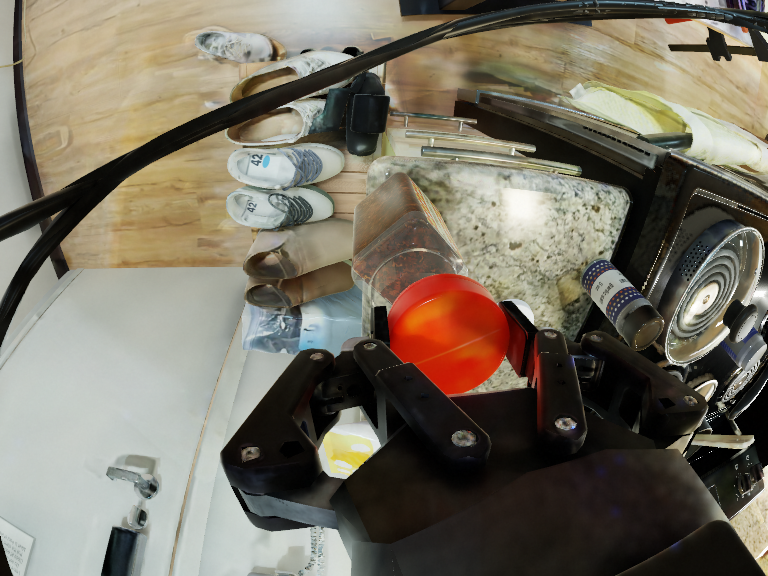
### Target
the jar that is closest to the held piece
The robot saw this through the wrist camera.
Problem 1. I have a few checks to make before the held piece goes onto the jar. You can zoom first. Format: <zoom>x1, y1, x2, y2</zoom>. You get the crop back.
<zoom>330, 210, 540, 420</zoom>
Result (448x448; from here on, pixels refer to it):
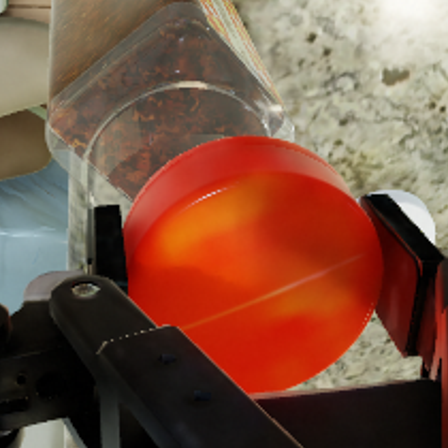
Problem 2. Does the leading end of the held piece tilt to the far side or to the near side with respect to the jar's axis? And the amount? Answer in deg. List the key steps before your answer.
Leading end at x=241, y=247
20 mm back along its center line: x=258, y=292
If it were straight, that would be at x=259, y=309
The difference has a component of 15.1 px to the near side
At about 3.21 px/mm, that's 15.1 / 3.21 = 4.7 mm
Its rear end leans asin(4.7 / 20) = 14° that way, so its leading end points to the far side
So: 14 deg to the far side
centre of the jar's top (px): x=191, y=220
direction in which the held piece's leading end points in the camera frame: [-0.03, -0.37, 0.93]
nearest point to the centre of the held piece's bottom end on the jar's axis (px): x=200, y=258
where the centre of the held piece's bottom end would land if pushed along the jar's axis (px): x=229, y=210
